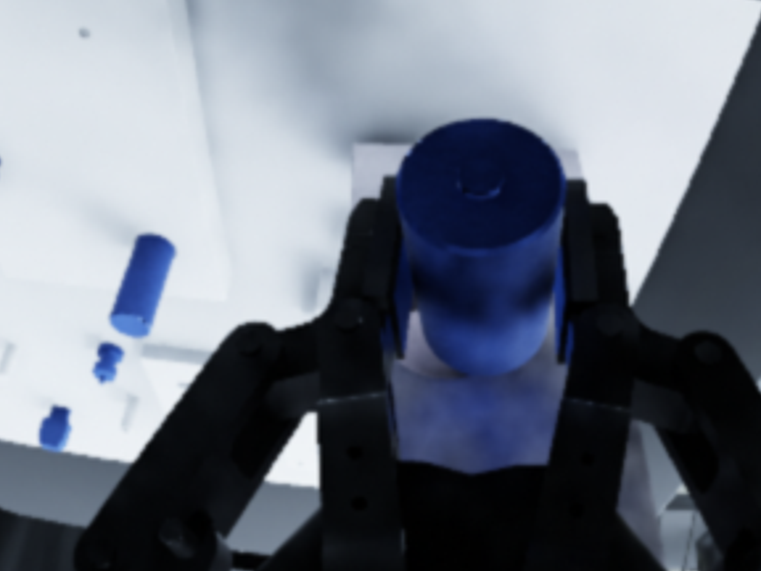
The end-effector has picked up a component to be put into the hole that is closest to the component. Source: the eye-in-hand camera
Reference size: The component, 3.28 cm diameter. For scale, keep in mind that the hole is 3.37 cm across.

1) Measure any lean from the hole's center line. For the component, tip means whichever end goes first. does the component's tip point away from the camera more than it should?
yes
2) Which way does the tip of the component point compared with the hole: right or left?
Right
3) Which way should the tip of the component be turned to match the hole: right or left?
Left
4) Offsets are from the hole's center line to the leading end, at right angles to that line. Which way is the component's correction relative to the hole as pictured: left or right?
Left
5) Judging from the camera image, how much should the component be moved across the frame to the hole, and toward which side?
10.1 mm toward the left
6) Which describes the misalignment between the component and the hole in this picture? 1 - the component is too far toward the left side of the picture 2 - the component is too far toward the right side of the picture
2
